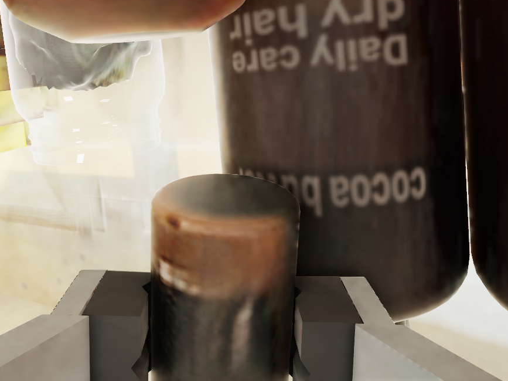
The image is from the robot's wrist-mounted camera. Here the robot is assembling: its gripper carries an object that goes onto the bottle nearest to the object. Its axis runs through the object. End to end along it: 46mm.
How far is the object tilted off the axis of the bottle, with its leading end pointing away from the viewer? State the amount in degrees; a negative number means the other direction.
-4

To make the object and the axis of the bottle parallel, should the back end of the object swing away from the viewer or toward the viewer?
Toward

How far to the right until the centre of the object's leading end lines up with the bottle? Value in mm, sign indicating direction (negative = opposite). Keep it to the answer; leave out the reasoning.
-13

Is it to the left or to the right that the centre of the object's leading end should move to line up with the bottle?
Left

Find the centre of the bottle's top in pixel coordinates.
[139, 37]

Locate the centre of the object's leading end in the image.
[225, 194]

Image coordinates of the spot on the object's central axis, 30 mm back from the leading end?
[220, 341]

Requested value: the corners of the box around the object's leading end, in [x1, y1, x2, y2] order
[151, 171, 300, 227]

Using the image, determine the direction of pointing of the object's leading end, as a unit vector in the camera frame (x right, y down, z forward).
[0.03, -0.99, -0.15]

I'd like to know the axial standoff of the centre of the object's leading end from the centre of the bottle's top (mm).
30 mm

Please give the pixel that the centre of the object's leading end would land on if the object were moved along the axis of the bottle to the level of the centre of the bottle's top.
[209, 30]

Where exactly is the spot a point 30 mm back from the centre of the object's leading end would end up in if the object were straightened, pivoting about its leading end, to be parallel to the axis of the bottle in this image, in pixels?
[240, 348]
